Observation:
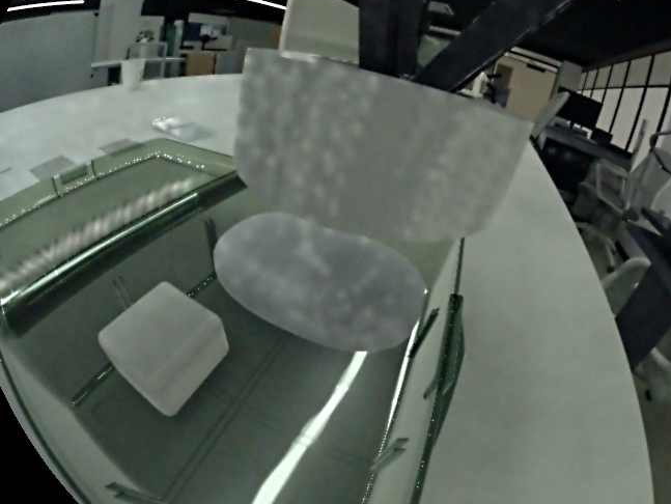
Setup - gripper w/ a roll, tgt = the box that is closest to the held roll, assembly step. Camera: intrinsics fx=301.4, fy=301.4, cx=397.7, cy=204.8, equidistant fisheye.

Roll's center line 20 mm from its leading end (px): (396, 78)
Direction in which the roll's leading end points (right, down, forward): [-0.27, 0.86, 0.43]
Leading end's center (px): (374, 160)
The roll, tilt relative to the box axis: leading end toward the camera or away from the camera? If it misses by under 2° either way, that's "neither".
neither
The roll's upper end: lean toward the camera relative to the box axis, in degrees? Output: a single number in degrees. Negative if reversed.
1
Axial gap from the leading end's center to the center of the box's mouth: 37.6 mm
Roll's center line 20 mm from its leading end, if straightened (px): (392, 77)
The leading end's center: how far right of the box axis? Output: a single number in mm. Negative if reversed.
26.3
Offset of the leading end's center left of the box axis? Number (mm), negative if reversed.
-26.3
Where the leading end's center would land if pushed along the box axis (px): (351, 280)
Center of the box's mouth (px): (265, 265)
